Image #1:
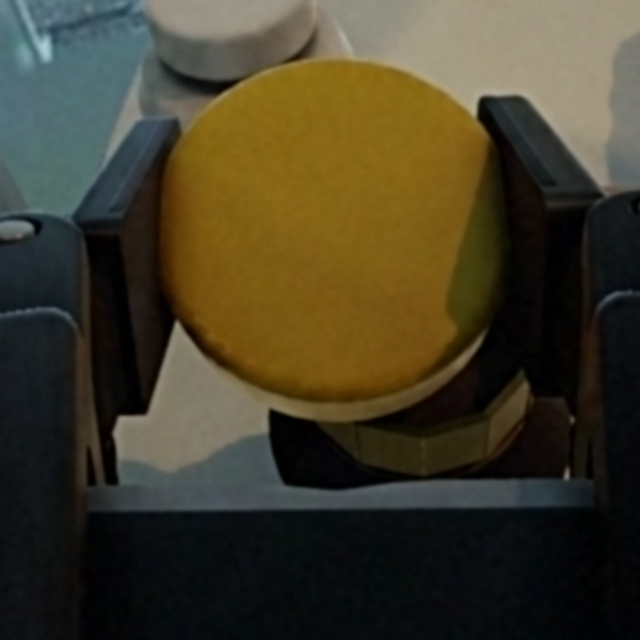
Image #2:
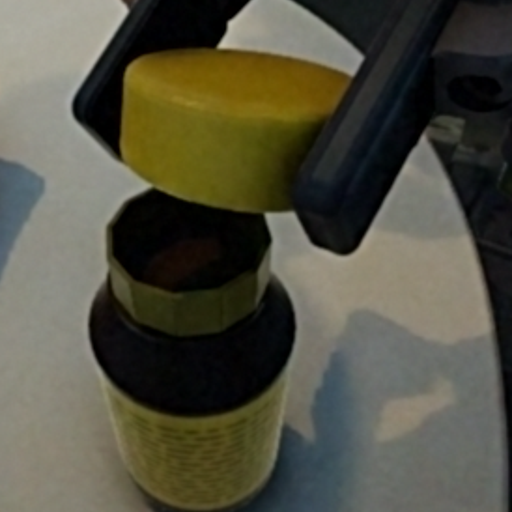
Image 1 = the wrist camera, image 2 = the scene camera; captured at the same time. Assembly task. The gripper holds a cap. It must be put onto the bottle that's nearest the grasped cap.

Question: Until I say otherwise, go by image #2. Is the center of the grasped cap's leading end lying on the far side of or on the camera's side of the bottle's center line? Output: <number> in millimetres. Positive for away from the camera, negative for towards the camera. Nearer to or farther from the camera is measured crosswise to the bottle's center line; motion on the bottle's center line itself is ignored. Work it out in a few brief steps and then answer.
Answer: Image #2: lower end at (234, 162), bottle at (185, 232)
Image #1: lower end at (334, 257), bottle at (412, 322)
Let g be the gap along the axis, d the offset away from image #2's camera, and s the offset to the right in image #2
s ≈ 9.7 mm
In image #2 it looks 12.3 mm out along the axis: 0.7 g + 0.71 d - 0.04 s = 12.3
In image #1 it looks 8.3 mm out along the axis: 0.53 g - 0.65 d - 0.55 s = 8.3
Solving: g = 21.6 mm, d = -3.4 mm
=> -3.4
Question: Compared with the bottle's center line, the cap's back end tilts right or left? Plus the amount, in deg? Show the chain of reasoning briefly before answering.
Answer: Lower end at (234, 162)
10 mm back along its center line: (242, 109)
If it were straight, that would be at (235, 116)
The difference has a component of 8.1 px right
At about 5.88 px/mm, that's 8.1 / 5.88 = 1.4 mm
Its back end leans asin(1.4 / 10) = 8° that way, so its lower end points left
=> right, 8°
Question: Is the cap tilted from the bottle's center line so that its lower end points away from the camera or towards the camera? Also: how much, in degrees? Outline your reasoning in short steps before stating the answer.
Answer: If it were straight, the cap would be seen about 52° from end-on
It's seen about 68° from end-on
Its back end leans 68 - 52 = 16° away from the camera, so its lower end points towards the camera
=> towards, 16°
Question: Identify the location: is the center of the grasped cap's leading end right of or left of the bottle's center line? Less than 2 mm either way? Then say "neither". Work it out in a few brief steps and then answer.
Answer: Lower end at (234, 162), bottle at (185, 232)
Gap along the axis ≈ 21.6 mm
Pushed straight on, it lands at (232, 243)
Its miss has a component of 46.1 px right
Scale that way ≈ 4.73 px/mm
Offset = 46.1 / 4.73 = 9.7 mm
=> right
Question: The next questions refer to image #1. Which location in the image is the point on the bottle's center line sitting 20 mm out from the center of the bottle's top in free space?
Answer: (409, 241)
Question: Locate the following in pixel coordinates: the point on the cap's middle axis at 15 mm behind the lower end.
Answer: (331, 214)
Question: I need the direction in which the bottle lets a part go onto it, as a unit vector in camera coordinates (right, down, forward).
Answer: [0.14, 0.66, 0.74]
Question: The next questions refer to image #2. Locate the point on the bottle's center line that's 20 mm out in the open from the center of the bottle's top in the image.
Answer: (181, 159)
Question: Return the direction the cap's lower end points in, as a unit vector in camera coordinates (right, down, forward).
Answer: [-0.06, 0.88, 0.48]
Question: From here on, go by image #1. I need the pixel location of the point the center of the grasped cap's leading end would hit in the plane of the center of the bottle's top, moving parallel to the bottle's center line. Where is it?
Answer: (346, 344)
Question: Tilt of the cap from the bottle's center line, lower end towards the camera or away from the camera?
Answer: away
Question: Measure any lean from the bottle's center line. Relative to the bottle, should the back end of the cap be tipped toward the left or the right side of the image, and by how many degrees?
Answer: Toward the left side, 3 degrees
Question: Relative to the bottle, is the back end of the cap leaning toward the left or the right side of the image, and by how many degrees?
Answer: Toward the right side, 3 degrees
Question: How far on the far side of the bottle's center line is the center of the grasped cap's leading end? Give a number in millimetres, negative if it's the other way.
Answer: -3.0
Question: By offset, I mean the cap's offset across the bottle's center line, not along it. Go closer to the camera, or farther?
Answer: Farther.
